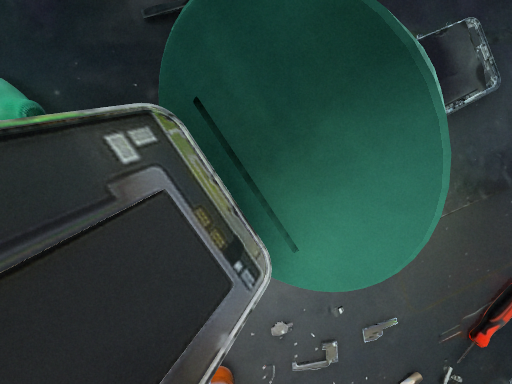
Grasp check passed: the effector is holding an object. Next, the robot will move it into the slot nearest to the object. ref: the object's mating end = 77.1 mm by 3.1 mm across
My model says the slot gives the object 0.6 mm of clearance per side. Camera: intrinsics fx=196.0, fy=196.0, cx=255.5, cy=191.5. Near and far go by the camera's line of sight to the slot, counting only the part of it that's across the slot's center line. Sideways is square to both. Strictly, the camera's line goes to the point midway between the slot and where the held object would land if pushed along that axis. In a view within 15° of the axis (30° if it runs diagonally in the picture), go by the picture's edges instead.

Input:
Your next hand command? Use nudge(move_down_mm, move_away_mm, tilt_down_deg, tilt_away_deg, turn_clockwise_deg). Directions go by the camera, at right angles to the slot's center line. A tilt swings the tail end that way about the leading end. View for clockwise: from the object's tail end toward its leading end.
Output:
nudge(0.6, -0.6, -1, 6, -2)
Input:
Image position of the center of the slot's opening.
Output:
(247, 178)
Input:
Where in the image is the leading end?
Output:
(227, 189)
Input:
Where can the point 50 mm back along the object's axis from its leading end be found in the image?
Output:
(69, 295)
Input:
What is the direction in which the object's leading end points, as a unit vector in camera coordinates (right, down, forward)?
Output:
[0.53, -0.43, 0.73]
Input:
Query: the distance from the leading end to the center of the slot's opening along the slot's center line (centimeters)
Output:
1.13 cm
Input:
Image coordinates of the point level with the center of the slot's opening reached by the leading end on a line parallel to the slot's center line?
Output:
(245, 177)
